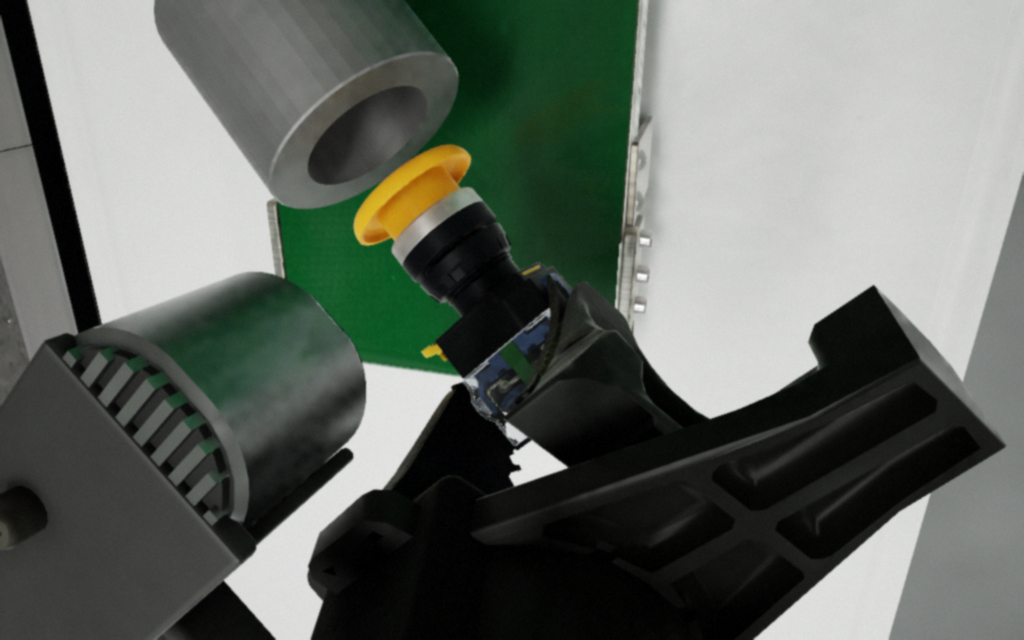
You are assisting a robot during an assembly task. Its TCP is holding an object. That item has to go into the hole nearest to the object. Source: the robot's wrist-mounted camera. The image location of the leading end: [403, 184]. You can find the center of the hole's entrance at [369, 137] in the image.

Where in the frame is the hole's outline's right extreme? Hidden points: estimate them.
[425, 95]
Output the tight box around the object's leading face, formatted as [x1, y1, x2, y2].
[350, 140, 455, 226]
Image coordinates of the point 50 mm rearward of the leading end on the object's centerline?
[518, 328]
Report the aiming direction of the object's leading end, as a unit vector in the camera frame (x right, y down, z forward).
[-0.62, -0.78, 0.07]
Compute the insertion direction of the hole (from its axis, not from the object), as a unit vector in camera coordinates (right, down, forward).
[-0.59, -0.79, 0.14]
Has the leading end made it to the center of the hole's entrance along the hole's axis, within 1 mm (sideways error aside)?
no
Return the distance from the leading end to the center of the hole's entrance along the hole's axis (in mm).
16.7 mm
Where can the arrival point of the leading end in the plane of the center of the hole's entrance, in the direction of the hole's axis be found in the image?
[369, 138]
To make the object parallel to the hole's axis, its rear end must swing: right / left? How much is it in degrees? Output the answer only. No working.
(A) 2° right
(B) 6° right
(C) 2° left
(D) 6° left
C
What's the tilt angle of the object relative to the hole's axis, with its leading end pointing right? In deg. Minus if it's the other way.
-2
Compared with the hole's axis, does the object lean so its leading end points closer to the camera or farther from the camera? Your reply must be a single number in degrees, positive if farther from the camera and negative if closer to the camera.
-4
